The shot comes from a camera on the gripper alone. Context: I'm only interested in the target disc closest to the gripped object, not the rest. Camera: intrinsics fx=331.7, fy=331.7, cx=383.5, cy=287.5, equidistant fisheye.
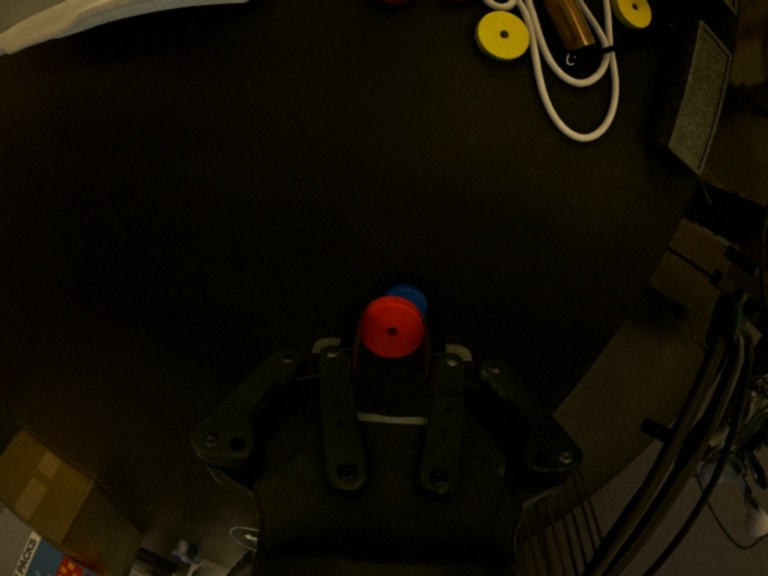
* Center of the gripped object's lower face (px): (392, 322)
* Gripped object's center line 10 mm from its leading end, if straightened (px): (392, 333)
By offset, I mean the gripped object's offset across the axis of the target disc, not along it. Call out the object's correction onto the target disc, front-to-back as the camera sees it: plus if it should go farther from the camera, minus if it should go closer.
+28 mm
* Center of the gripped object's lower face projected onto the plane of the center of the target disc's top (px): (393, 276)
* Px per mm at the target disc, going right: 1.3
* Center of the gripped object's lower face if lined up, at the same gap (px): (406, 360)
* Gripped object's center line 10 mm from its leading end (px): (392, 332)
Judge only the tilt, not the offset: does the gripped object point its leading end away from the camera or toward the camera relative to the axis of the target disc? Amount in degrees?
2° away
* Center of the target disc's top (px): (404, 309)
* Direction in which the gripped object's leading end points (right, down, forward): [0.03, -0.44, 0.90]
